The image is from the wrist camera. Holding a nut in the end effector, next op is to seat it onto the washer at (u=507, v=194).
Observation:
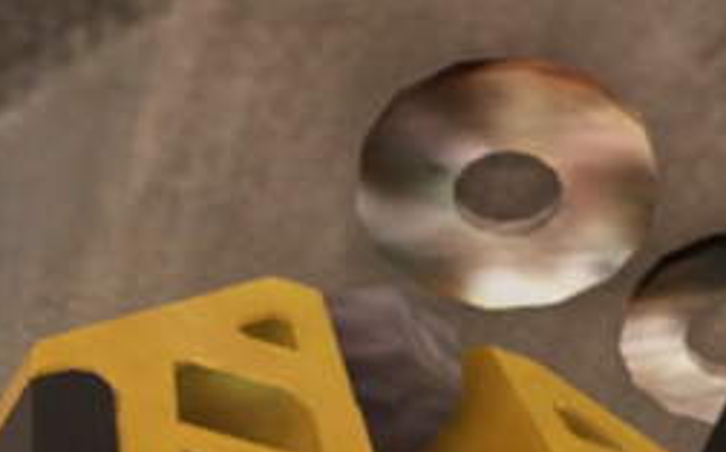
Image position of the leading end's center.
(359, 346)
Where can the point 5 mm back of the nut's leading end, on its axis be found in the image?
(361, 392)
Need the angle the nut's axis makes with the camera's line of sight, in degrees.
51.0 deg
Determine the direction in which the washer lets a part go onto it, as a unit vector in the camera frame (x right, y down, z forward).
[0.00, -0.59, 0.81]
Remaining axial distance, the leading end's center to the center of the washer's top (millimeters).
21.0 mm
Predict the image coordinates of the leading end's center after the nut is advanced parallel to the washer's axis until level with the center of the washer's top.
(366, 192)
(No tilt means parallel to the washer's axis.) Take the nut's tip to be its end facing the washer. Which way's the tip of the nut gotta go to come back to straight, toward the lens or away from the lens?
Away
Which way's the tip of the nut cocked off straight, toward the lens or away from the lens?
Toward
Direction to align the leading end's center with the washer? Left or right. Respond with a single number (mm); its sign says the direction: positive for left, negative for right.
-13.7
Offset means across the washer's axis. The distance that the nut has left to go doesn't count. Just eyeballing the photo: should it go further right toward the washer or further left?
It should go further right.
